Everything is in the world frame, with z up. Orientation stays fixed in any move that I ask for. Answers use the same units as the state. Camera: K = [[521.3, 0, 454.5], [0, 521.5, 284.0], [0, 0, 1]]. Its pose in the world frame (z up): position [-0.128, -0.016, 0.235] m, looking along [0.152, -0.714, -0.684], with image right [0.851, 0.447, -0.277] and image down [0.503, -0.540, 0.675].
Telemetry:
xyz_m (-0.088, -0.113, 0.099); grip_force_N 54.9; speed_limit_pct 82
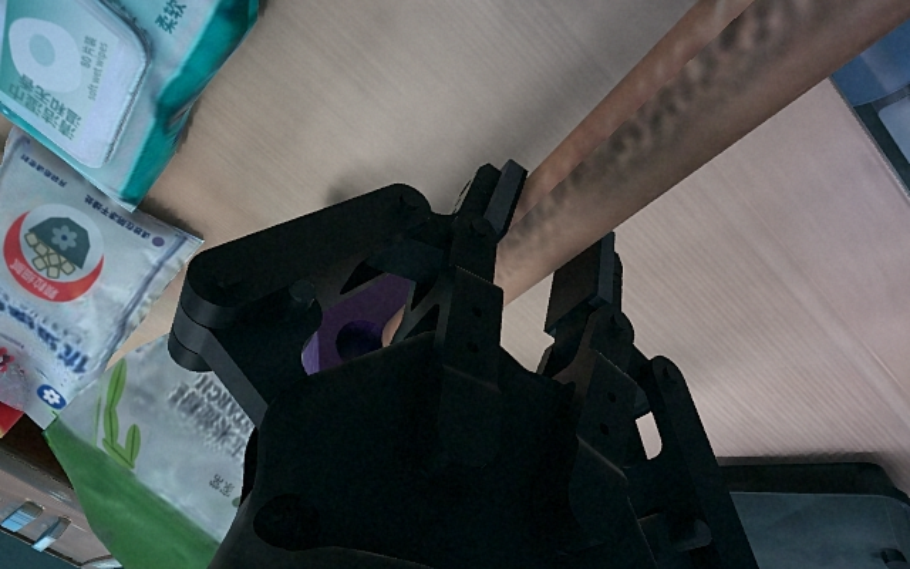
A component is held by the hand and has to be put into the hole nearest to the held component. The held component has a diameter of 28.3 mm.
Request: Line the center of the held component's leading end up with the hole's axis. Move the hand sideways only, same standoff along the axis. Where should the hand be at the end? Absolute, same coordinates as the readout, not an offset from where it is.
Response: (-0.105, -0.113, 0.109)
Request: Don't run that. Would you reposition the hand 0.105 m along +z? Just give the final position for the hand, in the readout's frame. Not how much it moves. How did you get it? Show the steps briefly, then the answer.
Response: Now at (-0.088, -0.113, 0.099)
Move by (0.000, 0.000, 0.105)
x: -0.088 + 0.000 = -0.088
y: -0.113 + 0.000 = -0.113
z: 0.099 + 0.105 = 0.204
Answer: (-0.088, -0.113, 0.204)
